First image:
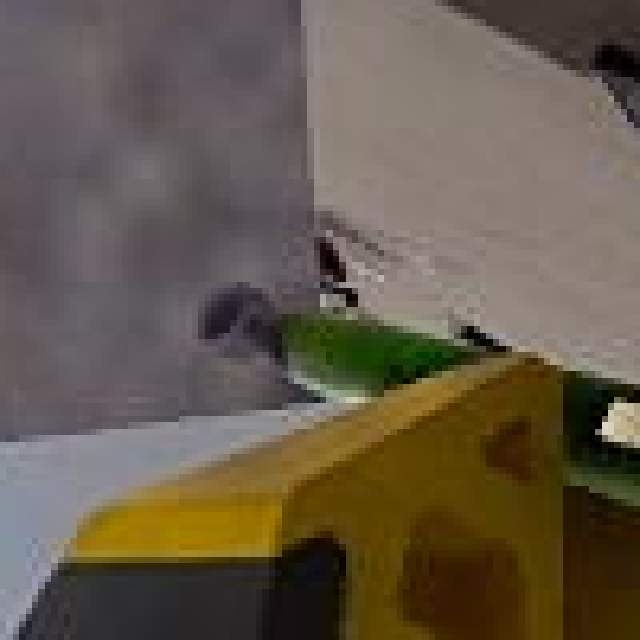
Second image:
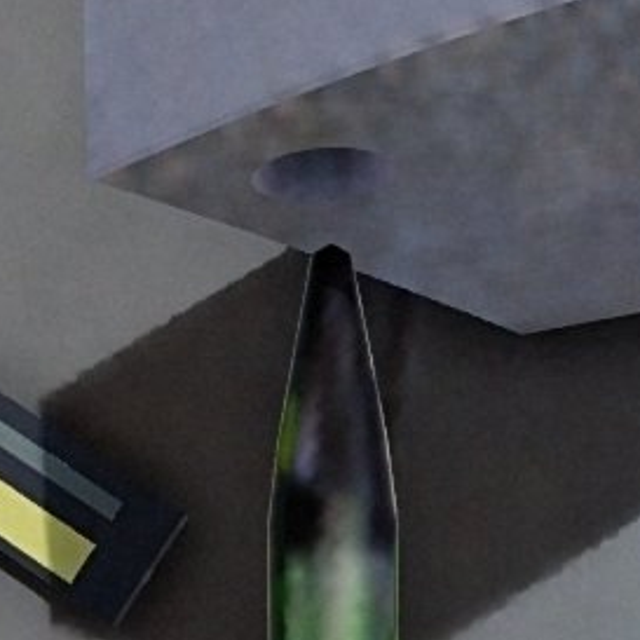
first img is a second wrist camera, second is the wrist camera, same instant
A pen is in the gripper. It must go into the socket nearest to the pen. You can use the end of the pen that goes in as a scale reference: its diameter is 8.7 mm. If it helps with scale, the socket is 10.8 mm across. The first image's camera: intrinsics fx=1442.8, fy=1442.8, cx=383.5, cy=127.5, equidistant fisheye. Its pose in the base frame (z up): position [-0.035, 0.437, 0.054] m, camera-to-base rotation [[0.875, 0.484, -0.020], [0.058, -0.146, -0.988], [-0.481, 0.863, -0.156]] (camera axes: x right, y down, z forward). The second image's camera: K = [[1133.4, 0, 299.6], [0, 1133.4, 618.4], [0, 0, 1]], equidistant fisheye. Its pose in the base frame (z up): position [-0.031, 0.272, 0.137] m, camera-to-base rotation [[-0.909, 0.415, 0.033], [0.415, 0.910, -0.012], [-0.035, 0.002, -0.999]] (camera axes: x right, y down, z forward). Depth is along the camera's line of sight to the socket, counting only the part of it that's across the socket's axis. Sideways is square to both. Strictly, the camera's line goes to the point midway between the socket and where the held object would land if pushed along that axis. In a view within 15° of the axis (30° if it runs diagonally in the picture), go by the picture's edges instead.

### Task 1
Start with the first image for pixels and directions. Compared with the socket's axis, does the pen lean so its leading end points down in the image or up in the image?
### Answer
Down

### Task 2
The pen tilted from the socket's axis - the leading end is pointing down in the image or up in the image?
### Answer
Down

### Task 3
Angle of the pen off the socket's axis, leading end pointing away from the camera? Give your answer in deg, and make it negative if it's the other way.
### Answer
-4

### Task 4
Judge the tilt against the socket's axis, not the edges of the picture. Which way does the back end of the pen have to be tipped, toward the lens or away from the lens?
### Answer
Toward the lens
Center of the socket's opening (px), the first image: (238, 322)
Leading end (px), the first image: (249, 326)
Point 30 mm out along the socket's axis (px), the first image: (306, 363)
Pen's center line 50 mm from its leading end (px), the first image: (432, 383)
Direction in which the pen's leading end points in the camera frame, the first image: [-0.45, 0.01, 0.89]
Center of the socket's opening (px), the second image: (323, 176)
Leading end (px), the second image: (330, 242)
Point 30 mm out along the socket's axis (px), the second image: (356, 572)
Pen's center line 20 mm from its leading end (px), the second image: (333, 509)
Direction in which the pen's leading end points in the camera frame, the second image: [-0.01, -1.00, -0.09]
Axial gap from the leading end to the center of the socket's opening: 5.3 mm
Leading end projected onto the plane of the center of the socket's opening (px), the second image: (325, 177)
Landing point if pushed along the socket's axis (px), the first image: (238, 320)
